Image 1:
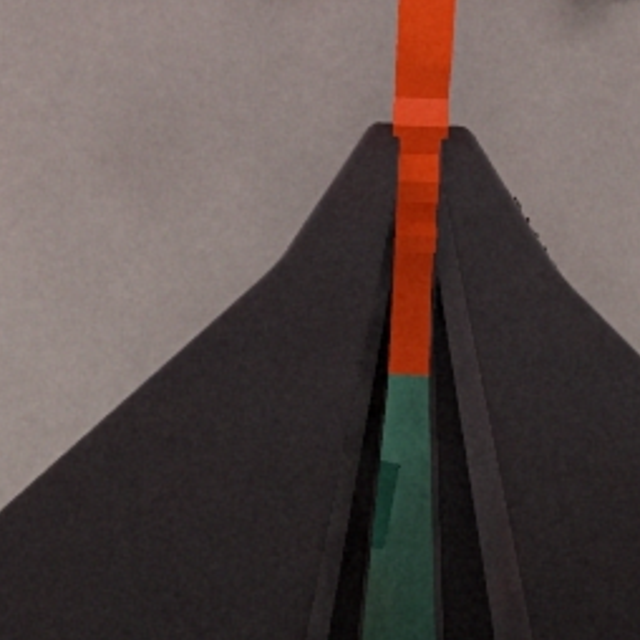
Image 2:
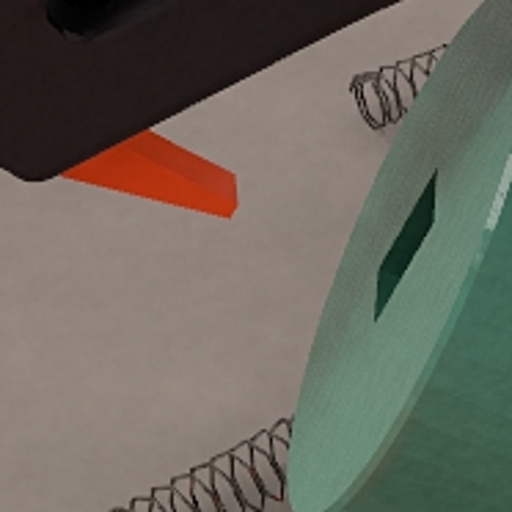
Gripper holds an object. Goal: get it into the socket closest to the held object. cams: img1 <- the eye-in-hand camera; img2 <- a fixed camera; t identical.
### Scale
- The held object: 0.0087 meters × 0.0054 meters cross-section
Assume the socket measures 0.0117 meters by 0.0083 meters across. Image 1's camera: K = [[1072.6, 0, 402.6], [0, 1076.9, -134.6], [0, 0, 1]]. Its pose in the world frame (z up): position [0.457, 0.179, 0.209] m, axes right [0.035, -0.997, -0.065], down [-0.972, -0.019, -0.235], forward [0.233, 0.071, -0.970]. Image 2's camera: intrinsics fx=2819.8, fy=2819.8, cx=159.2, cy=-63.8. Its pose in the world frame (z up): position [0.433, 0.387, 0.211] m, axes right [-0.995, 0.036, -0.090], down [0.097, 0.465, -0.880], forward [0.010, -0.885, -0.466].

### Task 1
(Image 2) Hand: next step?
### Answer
Swing the object's back end 4° down in the image and 8° away from the camera, pivoting on its leading end. Roll it 8° clockwise, as seen from its back end. Move the object 1.9 mm up in the image and 5.0 mm towards the camera. Then push it straight in.
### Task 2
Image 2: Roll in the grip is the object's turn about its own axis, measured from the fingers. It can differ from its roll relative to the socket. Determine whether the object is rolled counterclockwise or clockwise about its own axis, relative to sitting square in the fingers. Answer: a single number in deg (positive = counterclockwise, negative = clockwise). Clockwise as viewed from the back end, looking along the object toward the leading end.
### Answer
1
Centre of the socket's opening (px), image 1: (355, 496)
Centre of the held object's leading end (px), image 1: (406, 368)
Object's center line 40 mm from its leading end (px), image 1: (424, 56)
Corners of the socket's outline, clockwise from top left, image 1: (330, 448), (400, 464), (383, 550), (306, 531)
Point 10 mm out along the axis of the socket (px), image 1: (366, 422)
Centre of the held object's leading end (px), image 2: (231, 198)
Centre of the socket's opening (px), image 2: (405, 246)
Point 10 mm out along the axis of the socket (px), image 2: (296, 200)
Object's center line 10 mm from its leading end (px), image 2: (129, 147)
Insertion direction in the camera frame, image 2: [0.92, 0.39, 0.09]
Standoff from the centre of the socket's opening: 14.3 mm
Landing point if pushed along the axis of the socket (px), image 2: (385, 262)
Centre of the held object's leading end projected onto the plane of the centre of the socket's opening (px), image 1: (389, 472)
